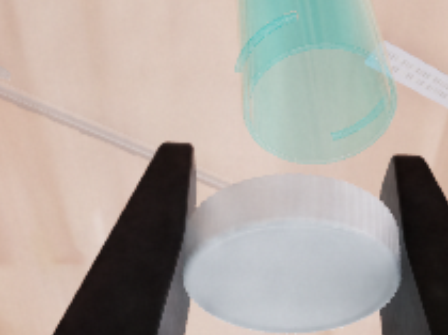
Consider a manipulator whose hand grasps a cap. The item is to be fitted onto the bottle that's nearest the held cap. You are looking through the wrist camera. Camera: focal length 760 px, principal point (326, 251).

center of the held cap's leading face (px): (292, 239)
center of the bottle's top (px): (320, 109)
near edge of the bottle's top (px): (313, 43)
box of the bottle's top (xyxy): [242, 43, 398, 165]
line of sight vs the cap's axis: 55°
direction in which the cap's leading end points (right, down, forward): [-0.03, -0.83, 0.56]
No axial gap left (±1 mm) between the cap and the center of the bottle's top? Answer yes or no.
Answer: no
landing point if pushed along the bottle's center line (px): (277, 109)
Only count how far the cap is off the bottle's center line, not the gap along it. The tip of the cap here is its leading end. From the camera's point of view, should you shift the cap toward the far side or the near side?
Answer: The far side
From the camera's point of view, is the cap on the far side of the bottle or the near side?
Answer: The near side
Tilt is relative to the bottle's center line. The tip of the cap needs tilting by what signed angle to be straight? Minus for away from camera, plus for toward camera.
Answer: -5°
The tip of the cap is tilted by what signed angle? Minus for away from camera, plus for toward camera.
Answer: +5°
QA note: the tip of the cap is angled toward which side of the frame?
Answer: Right
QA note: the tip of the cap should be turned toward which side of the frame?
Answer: Left
